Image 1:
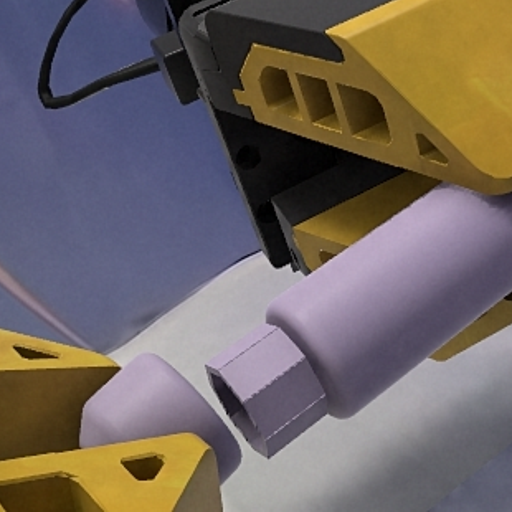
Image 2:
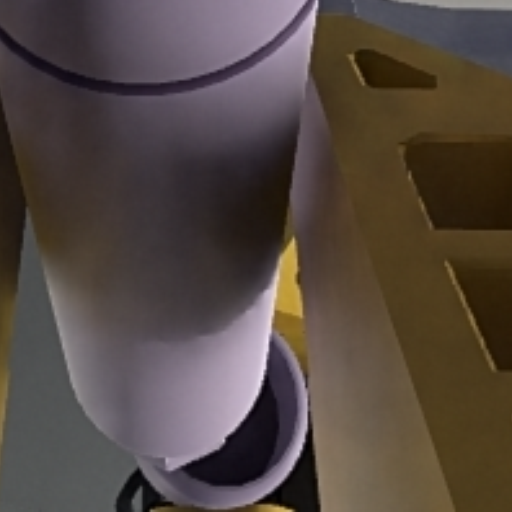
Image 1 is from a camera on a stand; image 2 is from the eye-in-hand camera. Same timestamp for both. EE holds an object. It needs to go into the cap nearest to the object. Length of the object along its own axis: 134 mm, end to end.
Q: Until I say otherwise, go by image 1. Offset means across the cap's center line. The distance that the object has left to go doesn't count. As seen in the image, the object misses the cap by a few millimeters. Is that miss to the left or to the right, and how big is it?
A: To the right, 5.1 mm
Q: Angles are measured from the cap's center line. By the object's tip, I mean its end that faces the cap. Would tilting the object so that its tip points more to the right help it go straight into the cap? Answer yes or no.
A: yes
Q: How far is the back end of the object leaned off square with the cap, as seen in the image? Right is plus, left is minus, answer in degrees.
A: 9.0°
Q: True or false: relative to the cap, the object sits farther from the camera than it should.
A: True
